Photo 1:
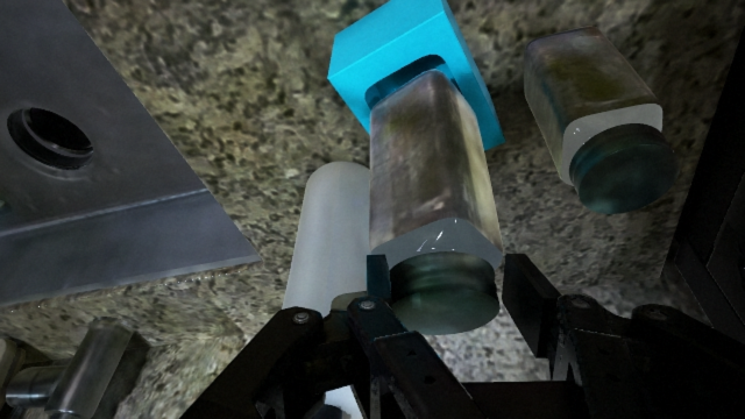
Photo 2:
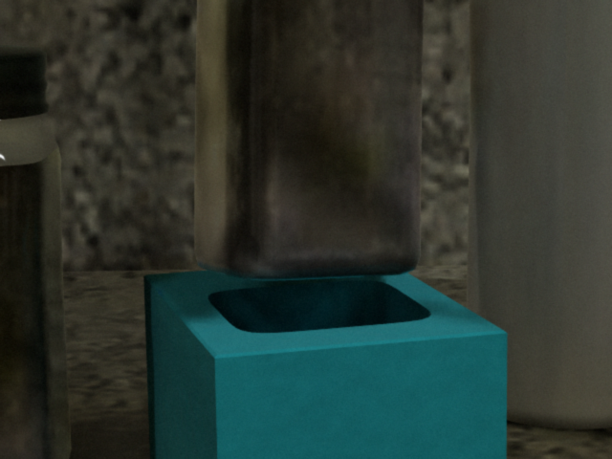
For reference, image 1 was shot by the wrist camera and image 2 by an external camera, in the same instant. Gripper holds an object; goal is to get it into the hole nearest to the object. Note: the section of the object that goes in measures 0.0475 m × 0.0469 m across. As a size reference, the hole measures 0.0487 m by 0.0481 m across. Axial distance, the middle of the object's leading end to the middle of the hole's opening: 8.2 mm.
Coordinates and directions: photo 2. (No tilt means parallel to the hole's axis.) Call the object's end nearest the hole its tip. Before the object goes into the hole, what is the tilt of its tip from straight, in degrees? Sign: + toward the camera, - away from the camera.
+7°

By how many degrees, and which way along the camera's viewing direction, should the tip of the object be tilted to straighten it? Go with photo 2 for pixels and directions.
7° away from the camera

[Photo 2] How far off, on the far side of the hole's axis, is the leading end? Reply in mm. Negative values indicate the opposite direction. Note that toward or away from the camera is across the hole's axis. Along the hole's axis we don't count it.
0

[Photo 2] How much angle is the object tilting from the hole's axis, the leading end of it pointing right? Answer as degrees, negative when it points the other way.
0

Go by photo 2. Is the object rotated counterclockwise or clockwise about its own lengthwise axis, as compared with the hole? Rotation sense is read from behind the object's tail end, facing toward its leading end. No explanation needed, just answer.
counterclockwise

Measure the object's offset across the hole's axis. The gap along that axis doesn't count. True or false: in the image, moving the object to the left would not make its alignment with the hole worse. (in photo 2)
False

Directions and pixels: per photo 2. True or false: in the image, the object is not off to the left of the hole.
False
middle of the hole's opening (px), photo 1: (417, 105)
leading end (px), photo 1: (423, 112)
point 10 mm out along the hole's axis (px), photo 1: (418, 115)
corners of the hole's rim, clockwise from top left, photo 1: (357, 92), (438, 47), (474, 117), (399, 151)
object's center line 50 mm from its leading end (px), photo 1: (432, 182)
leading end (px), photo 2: (305, 271)
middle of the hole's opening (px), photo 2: (316, 304)
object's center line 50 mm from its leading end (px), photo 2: (303, 66)
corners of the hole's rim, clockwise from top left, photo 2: (198, 291), (379, 278), (443, 319), (242, 335)
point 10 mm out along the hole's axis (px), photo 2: (315, 265)
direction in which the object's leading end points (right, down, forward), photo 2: [0.01, 1.00, 0.05]
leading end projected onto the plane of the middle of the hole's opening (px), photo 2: (305, 304)
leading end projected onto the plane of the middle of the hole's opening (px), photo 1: (422, 104)
